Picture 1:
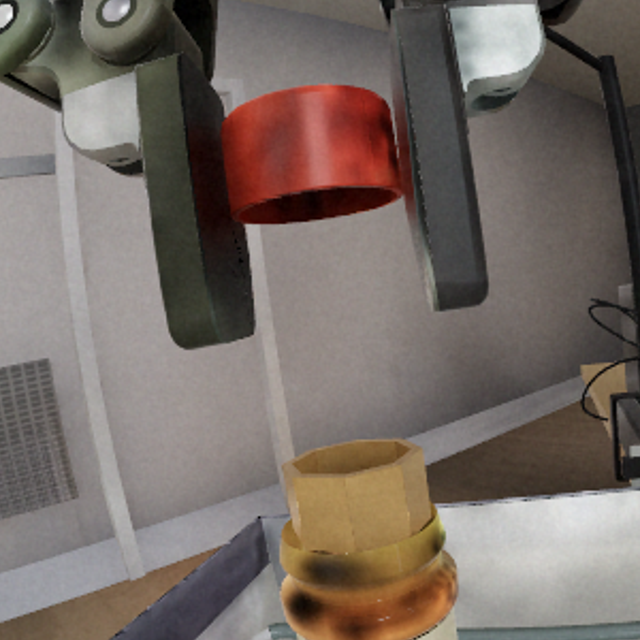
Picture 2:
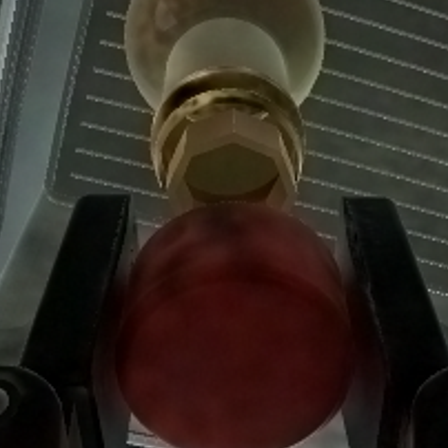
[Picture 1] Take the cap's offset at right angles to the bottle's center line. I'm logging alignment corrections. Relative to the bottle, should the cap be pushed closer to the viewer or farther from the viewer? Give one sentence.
It should be pushed closer to the viewer.

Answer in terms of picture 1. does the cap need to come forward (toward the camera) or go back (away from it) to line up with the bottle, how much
forward, 3.6 mm
